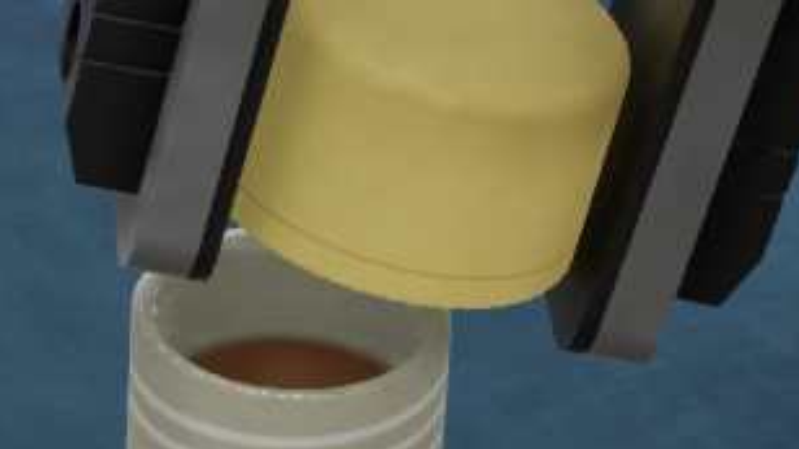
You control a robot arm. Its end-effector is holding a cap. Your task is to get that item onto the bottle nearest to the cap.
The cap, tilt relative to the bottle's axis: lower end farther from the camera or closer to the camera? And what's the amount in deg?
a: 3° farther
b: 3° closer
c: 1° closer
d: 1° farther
b

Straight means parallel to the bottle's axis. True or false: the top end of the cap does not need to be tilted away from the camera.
True

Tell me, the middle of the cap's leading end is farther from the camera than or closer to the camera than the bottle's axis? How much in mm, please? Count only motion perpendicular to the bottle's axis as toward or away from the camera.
farther, 3 mm

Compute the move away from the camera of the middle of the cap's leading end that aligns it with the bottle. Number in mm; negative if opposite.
-3
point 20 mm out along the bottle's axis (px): (302, 95)
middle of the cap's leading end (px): (387, 206)
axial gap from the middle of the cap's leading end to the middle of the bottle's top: 8 mm
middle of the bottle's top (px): (291, 309)
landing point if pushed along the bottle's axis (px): (381, 296)

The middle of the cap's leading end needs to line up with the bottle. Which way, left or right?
left

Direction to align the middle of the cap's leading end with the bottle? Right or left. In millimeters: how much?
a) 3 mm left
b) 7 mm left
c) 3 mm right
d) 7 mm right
b
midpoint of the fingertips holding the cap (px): (395, 194)
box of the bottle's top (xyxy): [131, 225, 450, 399]

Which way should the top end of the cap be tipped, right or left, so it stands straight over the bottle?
It should be tipped left.
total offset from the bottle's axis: 8 mm
